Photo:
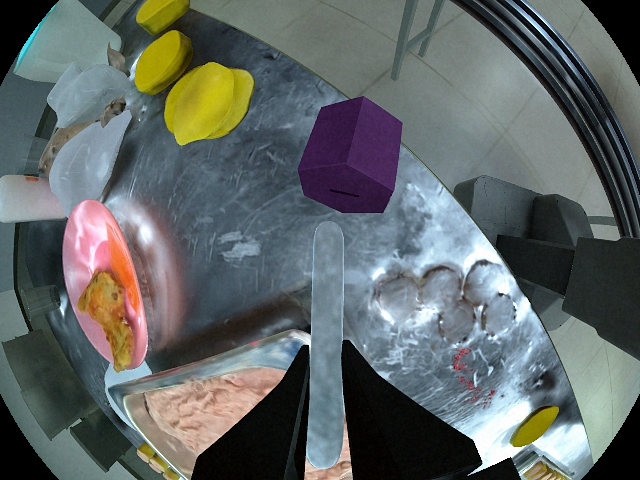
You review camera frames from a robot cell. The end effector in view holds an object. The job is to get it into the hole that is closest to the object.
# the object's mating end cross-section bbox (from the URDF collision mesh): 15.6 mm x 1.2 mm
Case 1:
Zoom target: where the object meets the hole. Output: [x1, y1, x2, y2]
[250, 170, 450, 370]
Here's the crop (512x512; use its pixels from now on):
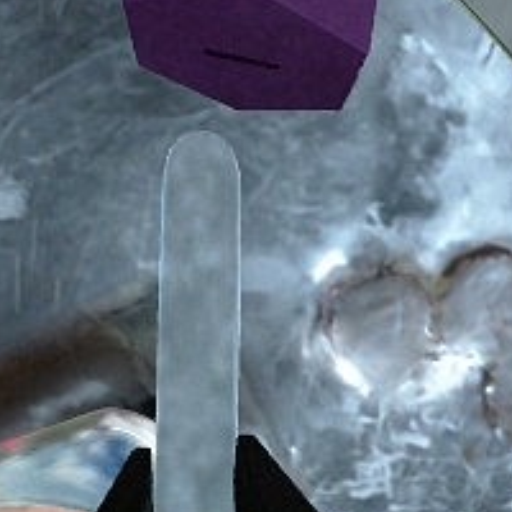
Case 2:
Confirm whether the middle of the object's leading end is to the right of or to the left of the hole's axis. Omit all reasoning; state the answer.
Left
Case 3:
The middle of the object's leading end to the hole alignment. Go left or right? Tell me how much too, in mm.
4.0 mm right
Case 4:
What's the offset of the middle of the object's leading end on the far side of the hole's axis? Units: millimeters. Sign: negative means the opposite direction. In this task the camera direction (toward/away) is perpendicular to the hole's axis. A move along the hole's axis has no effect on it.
2.7
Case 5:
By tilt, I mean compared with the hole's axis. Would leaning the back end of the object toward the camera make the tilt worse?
Yes
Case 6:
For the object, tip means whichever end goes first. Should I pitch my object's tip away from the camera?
No.
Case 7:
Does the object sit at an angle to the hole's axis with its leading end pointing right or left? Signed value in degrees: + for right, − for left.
-13
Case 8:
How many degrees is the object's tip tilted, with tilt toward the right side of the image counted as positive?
-13°
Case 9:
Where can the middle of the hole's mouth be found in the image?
(240, 59)
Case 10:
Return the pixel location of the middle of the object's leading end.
(202, 131)
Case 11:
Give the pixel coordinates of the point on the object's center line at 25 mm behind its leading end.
(200, 249)
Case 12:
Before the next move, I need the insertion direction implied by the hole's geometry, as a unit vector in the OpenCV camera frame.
[0.26, -0.93, 0.26]
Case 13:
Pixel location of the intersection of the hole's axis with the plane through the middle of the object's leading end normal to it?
(222, 132)
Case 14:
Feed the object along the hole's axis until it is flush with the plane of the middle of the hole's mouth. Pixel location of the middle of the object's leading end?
(221, 60)
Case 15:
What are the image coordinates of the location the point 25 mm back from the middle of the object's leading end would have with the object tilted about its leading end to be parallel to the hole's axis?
(171, 246)
